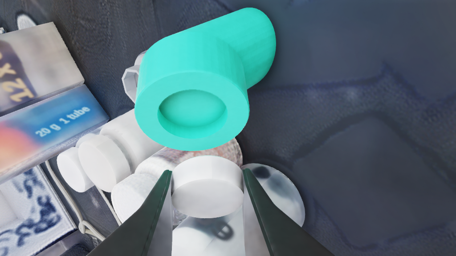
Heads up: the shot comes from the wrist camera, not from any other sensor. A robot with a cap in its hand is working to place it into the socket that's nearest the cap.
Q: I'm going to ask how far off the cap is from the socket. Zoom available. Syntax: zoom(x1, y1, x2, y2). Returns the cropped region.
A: zoom(120, 60, 290, 230)
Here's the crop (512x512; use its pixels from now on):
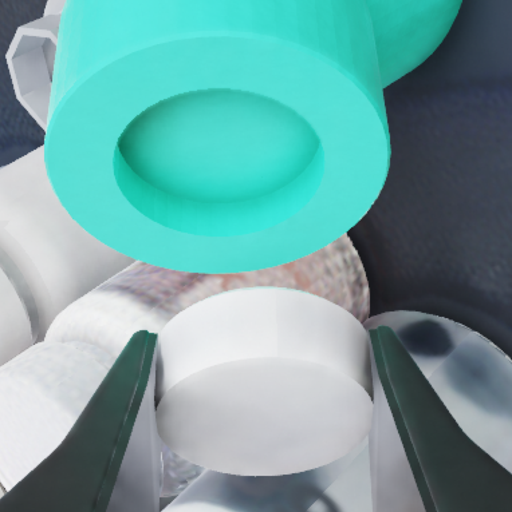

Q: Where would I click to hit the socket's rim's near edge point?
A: (216, 88)

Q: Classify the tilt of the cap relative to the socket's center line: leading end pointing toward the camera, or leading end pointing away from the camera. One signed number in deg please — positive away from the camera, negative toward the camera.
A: 0

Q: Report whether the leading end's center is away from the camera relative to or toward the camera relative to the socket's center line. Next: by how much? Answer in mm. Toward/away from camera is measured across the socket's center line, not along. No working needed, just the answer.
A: away, 2 mm

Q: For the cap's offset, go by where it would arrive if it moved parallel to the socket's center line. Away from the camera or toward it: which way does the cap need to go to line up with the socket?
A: toward

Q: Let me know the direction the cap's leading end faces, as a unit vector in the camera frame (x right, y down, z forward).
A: [-0.05, -0.74, 0.67]

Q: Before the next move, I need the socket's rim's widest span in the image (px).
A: 211 px

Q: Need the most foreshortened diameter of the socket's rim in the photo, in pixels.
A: 148 px

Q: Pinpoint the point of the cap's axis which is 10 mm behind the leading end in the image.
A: (264, 414)

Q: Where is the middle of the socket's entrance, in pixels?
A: (219, 167)

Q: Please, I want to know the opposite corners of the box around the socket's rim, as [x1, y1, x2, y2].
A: [113, 88, 324, 236]

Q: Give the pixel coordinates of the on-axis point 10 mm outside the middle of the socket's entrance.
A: (220, 220)

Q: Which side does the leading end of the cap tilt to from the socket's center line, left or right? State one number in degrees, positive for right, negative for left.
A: 1

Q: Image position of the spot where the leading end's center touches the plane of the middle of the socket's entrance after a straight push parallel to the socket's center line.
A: (255, 174)

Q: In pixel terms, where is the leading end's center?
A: (262, 346)

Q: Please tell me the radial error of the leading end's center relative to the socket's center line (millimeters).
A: 5 mm
